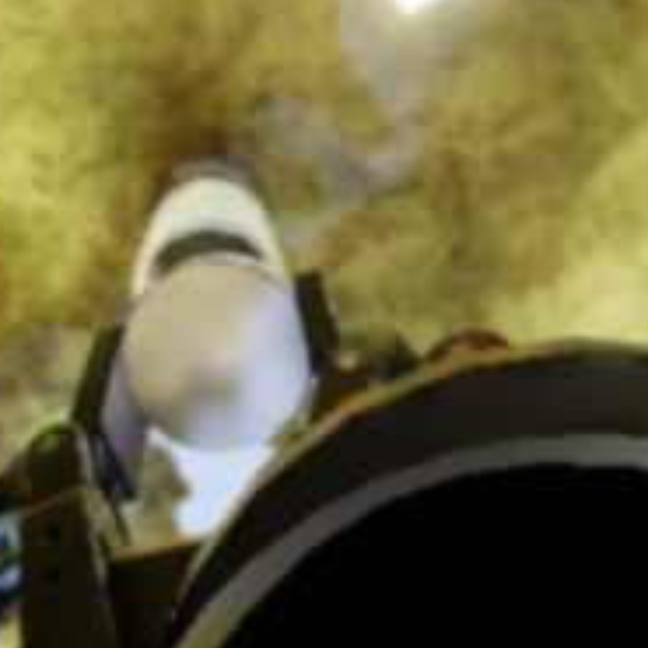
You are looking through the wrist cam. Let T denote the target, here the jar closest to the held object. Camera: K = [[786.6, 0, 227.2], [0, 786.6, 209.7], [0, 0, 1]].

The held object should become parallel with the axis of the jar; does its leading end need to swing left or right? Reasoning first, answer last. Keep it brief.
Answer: Leading end at (222, 345)
10 mm back along its center line: (216, 354)
If it were straight, that would be at (223, 360)
The difference has a component of 7.0 px left
At about 4.4 px/mm, that's 7.0 / 4.4 = 1.6 mm
Its rear end leans asin(1.6 / 10) = 9° that way, so its leading end points right
Answer: left
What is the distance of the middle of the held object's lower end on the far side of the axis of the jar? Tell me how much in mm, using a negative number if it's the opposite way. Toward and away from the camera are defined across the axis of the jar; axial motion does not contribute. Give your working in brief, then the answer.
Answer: Leading end at (222, 345), jar at (208, 298)
Gap along the axis ≈ 13.2 mm
Pushed straight on, it lands at (221, 328)
Its miss has a component of 30.4 px to the far side
Scale that way ≈ 3.77 px/mm
Offset = 30.4 / 3.77 = 8.1 mm
Answer: 8.1
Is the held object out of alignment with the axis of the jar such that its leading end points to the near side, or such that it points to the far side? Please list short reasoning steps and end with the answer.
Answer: Leading end at (222, 345)
10 mm back along its center line: (216, 354)
If it were straight, that would be at (223, 360)
The difference has a component of 6.0 px to the near side
At about 4.2 px/mm, that's 6.0 / 4.2 = 1.4 mm
Its rear end leans asin(1.4 / 10) = 8° that way, so its leading end points to the far side
Answer: far side
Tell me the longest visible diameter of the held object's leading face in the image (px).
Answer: 186
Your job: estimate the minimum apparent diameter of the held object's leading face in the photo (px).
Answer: 183
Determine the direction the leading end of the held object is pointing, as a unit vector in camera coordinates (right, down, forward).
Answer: [0.14, -0.02, 0.99]
